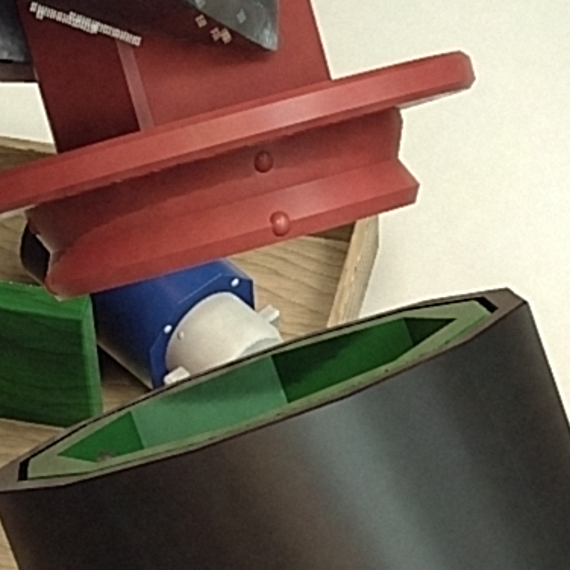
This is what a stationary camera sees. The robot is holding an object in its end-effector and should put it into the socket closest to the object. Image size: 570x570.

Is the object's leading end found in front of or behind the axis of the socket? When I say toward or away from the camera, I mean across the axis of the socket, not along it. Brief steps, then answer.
Leading end at [237, 251], socket at [256, 386]
Gap along the axis ≈ 14.4 mm
Pushed straight in, it lands at [283, 379]
Its miss has a component of 2.7 px toward the viewer
Scale that way ≈ 1.19 px/mm
Offset = 2.7 / 1.19 = 2.3 mm
Final answer: in front

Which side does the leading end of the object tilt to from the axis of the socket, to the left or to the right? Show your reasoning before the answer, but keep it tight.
Leading end at [237, 251]
20 mm back along its center line: [186, 66]
If it were straight, that would be at [172, 70]
The difference has a component of 14.1 px to the right
At about 9.56 px/mm, that's 14.1 / 9.56 = 1.5 mm
Its rear end leans asin(1.5 / 20) = 4° that way, so its leading end points to the left
Final answer: left

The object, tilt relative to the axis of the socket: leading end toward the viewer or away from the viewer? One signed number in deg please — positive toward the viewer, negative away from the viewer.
+4

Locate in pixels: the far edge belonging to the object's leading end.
[235, 249]

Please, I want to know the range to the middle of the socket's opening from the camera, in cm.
36.8 cm

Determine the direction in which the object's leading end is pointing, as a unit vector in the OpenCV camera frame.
[0.26, 0.95, 0.14]

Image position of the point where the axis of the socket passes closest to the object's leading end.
[210, 259]
